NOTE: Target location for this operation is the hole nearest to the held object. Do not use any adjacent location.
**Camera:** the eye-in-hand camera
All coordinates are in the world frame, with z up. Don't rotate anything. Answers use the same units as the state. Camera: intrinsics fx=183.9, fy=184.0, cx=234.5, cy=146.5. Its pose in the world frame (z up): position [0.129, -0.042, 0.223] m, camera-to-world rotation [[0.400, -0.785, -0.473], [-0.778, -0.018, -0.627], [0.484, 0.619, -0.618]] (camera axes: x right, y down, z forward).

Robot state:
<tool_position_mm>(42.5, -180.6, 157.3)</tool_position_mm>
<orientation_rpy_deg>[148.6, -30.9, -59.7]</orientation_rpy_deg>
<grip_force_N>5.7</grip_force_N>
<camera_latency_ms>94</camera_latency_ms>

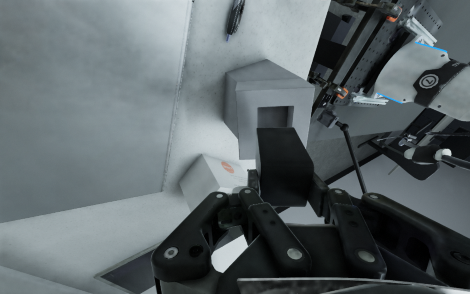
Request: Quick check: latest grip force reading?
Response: 5.7 N
